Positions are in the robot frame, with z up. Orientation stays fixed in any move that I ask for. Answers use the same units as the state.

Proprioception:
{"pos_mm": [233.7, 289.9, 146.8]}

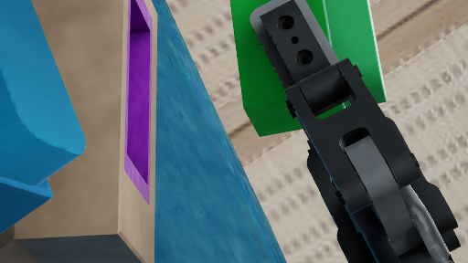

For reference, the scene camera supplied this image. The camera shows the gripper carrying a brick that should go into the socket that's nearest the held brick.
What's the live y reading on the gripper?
289.9 mm
